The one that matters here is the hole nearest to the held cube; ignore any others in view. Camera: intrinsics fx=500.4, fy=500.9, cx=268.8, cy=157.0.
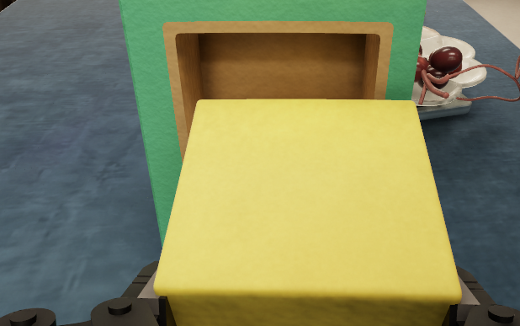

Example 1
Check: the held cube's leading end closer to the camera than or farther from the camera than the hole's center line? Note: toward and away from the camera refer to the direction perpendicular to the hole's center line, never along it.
Farther

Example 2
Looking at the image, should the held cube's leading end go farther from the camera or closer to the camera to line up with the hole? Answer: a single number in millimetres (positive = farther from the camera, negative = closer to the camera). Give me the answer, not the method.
-12

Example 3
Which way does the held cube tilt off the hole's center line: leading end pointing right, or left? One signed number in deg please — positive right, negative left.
-1

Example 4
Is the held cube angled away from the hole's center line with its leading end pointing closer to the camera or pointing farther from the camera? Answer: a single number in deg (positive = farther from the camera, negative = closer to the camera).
-10

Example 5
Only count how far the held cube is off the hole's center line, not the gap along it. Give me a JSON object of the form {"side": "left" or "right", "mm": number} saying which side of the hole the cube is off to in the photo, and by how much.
{"side": "right", "mm": 10}

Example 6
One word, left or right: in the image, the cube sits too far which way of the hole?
right

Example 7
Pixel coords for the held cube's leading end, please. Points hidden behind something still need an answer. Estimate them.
(302, 175)

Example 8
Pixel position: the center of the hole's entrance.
(277, 124)

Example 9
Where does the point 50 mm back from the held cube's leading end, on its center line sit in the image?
(302, 295)

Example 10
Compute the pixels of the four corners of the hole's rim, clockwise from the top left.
(174, 31), (381, 33), (362, 201), (194, 197)

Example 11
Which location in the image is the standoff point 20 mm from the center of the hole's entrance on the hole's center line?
(274, 153)

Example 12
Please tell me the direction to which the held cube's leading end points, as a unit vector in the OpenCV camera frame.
[0.05, -0.69, 0.72]

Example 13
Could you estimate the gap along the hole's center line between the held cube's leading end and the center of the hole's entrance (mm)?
16 mm

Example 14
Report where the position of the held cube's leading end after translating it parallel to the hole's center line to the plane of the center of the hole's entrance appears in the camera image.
(302, 152)

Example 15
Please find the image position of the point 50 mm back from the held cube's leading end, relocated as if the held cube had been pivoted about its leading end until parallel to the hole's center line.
(301, 276)

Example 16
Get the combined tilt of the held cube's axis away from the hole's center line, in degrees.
10°
